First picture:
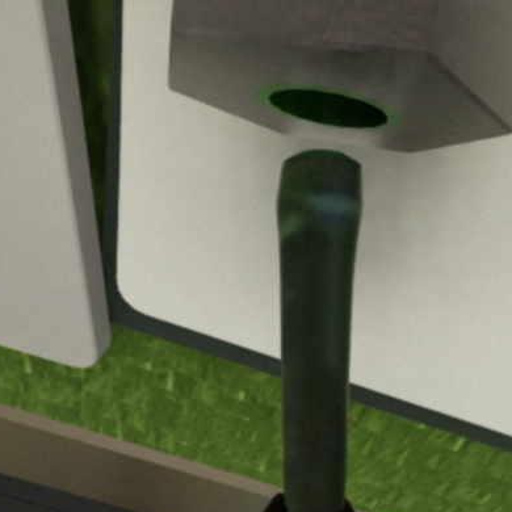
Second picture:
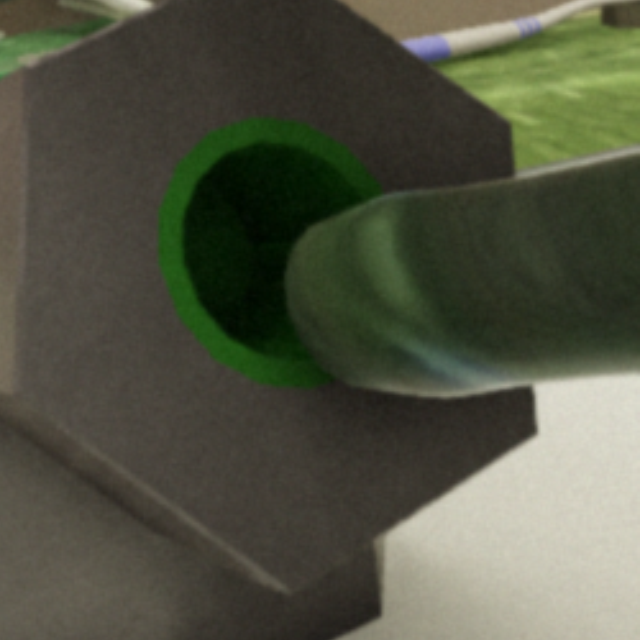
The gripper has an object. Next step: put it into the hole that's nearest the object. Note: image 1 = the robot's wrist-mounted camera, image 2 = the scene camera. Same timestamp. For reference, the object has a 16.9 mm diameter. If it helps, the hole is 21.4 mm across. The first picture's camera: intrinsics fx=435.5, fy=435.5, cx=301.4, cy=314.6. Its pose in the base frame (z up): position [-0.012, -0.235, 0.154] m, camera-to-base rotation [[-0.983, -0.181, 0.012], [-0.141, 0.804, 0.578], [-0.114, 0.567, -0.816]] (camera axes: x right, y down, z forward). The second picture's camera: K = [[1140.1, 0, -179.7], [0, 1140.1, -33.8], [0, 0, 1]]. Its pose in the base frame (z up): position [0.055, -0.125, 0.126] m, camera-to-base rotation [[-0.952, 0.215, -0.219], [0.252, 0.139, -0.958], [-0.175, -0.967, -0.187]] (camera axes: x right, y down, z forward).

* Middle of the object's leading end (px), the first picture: (320, 154)
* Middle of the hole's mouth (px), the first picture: (328, 110)
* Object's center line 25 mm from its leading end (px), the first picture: (317, 283)
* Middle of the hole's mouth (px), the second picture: (282, 248)
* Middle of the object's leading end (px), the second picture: (340, 304)
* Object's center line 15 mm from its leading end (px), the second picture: (465, 286)
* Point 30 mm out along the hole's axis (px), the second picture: (497, 237)
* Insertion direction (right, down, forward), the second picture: [-0.16, 0.26, 0.95]
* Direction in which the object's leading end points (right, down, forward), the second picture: [-0.29, 0.36, 0.89]
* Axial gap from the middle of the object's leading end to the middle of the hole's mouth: 6.7 mm
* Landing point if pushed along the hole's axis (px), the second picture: (300, 302)
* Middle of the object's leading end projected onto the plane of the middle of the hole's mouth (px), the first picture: (327, 118)

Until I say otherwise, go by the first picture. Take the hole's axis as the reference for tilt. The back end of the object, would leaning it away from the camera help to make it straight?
Yes

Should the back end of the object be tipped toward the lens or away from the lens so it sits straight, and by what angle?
Away from the lens, 4°

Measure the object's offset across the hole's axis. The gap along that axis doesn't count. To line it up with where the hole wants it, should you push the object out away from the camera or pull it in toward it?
Pull in

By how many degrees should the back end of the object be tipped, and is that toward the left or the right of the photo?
9°, toward the left.
